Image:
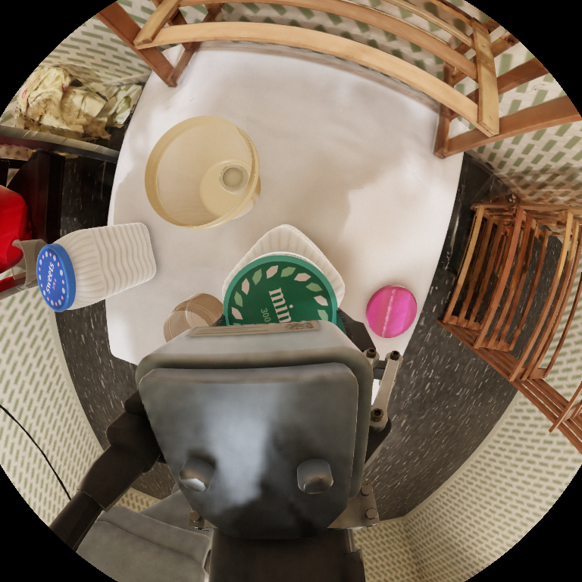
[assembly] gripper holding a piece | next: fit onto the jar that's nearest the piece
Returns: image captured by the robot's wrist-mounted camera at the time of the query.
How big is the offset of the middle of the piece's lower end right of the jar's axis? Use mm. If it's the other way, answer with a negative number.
0

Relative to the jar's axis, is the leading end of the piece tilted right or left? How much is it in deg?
1 deg right

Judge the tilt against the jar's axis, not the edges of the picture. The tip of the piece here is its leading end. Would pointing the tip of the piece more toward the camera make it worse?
No

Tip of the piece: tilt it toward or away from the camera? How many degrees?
Toward, 5°
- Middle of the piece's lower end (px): (280, 310)
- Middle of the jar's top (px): (281, 306)
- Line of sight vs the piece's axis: 16 deg
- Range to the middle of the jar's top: 18.9 cm
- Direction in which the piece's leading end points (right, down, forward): [0.00, -0.18, 0.98]
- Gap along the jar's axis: 6 mm
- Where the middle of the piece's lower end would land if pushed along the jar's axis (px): (280, 307)
